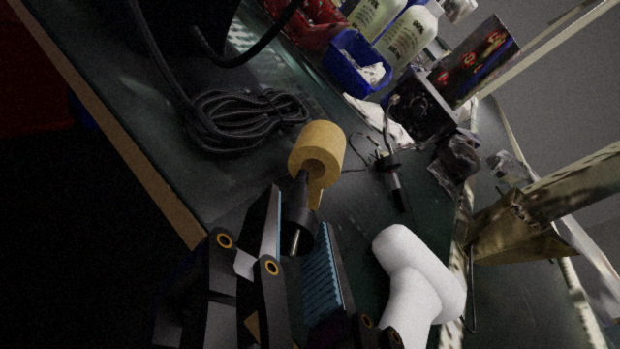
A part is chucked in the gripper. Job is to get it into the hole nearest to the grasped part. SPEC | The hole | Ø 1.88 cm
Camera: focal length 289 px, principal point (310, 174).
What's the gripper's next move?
Swing the part's back end 3.9° left, pivoting on its leading end. Move the part 6 mm right and 3 mm toward the camera. Then push it straight in.
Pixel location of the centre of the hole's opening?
(313, 168)
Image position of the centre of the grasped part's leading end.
(304, 171)
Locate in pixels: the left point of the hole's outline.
(301, 164)
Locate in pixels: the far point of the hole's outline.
(310, 178)
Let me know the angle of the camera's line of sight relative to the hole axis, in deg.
37.8°
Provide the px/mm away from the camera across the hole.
1.1
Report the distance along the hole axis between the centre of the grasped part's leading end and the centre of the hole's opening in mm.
2 mm
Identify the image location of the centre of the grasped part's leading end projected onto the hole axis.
(312, 170)
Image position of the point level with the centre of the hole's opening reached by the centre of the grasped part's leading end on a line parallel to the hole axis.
(304, 169)
